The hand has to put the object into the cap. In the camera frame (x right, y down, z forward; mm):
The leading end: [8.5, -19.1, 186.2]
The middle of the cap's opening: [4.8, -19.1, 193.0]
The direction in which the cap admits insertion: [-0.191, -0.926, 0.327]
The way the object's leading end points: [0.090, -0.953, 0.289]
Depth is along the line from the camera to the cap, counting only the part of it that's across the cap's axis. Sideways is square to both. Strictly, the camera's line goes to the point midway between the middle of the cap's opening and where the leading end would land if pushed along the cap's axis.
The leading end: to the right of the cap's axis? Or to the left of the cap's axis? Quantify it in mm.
Right, 4 mm

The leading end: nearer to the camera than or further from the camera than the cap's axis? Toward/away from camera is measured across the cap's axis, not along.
Nearer

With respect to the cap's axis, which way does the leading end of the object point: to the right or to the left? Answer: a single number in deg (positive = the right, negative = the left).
16

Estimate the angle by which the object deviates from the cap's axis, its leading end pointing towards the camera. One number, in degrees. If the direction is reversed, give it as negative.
1
